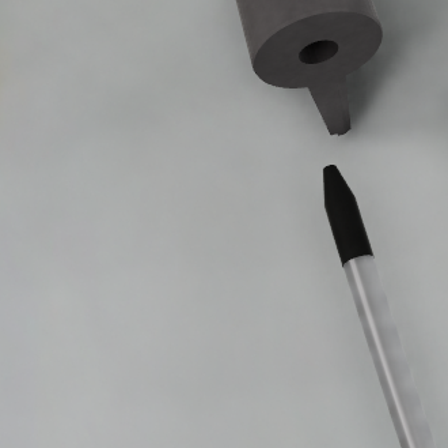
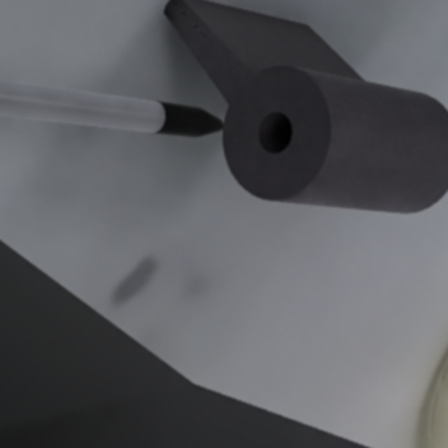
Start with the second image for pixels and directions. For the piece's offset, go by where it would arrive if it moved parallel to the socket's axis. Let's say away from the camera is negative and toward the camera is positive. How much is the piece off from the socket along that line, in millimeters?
+6 mm
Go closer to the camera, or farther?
Farther.
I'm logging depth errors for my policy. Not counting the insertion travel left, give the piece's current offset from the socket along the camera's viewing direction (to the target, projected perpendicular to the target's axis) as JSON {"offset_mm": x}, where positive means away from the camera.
{"offset_mm": -6}
